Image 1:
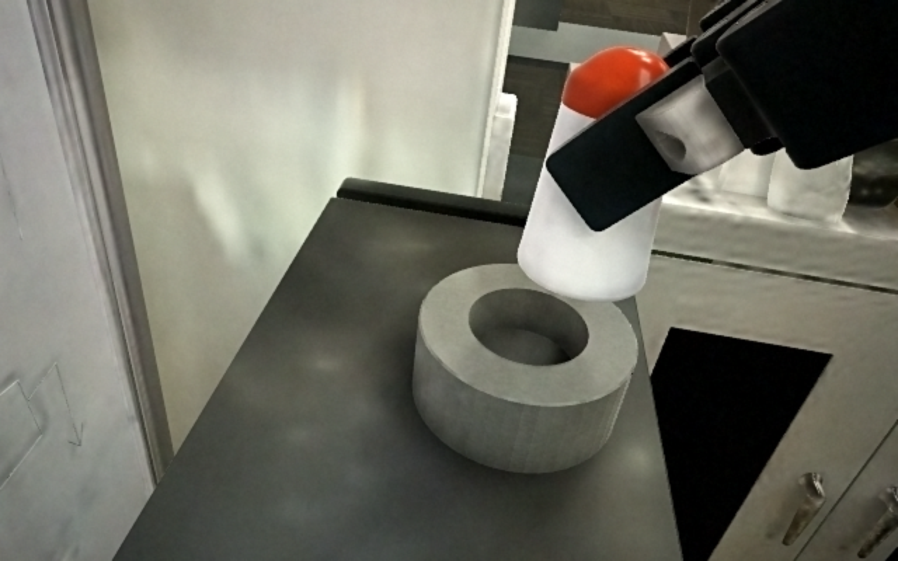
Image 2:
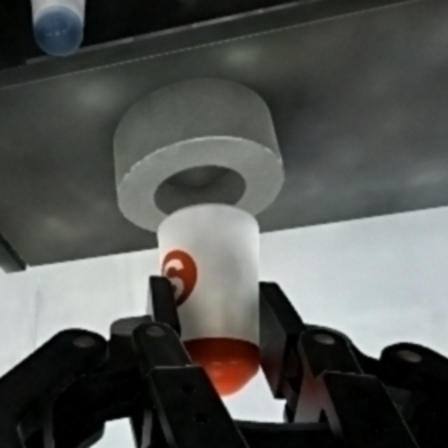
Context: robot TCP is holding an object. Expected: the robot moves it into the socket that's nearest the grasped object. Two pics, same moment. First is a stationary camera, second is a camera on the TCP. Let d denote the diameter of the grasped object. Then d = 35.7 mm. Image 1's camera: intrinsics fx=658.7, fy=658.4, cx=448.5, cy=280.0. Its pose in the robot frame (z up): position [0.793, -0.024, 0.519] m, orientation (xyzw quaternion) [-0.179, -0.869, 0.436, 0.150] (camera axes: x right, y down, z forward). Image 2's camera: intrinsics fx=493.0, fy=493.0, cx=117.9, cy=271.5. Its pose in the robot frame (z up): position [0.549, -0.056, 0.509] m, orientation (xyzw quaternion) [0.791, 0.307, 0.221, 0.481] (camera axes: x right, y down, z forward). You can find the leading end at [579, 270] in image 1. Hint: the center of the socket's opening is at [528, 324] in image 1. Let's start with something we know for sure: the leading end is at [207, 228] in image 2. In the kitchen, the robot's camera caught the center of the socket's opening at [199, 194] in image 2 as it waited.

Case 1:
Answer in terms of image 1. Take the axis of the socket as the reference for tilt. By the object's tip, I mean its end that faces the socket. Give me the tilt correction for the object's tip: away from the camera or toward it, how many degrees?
Away from the camera, 5°
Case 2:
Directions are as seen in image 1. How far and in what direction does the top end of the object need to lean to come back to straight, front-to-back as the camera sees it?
5° toward the camera
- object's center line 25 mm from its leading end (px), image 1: [600, 187]
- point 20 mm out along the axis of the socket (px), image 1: [540, 269]
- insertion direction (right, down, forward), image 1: [-0.10, 0.81, 0.57]
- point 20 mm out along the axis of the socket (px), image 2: [206, 237]
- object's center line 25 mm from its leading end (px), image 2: [210, 291]
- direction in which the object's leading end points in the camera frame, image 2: [0.03, -0.90, 0.43]
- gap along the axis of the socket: 22 mm
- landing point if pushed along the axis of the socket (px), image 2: [199, 178]
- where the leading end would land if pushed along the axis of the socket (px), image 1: [563, 331]
